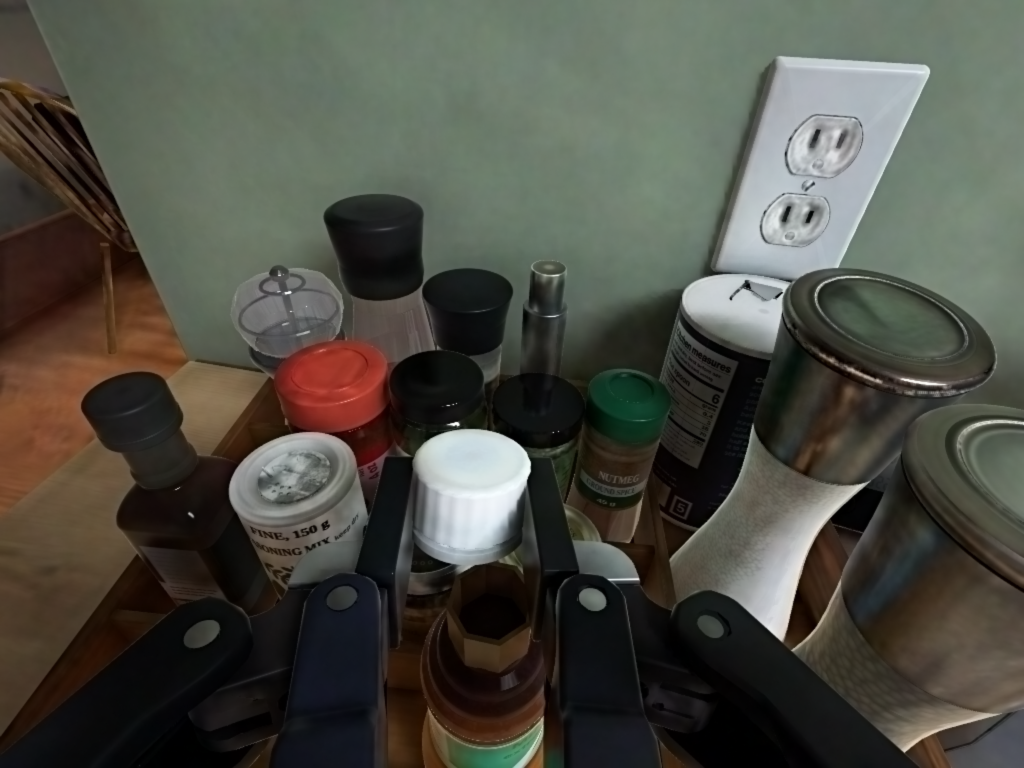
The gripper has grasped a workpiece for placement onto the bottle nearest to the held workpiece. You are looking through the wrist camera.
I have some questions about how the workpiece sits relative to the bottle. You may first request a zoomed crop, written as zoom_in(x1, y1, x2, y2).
zoom_in(330, 410, 590, 670)
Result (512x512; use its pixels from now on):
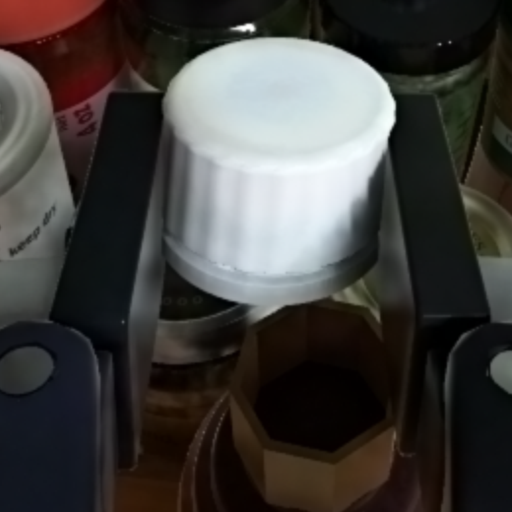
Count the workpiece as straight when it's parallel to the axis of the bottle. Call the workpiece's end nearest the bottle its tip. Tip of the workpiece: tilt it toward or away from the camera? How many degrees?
Away, 12.8°
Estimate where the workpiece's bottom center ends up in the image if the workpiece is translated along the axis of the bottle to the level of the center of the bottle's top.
[277, 324]
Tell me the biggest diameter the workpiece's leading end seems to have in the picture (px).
236 px
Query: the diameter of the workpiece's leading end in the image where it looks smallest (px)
161 px
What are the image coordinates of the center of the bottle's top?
[318, 372]
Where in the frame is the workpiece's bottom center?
[273, 218]
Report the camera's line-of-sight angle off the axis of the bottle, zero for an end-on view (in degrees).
28.1°
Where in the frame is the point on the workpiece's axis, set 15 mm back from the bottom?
[278, 122]
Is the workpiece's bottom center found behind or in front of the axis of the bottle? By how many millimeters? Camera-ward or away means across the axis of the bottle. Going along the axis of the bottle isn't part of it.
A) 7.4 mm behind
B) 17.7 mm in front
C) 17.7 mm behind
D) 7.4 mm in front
A
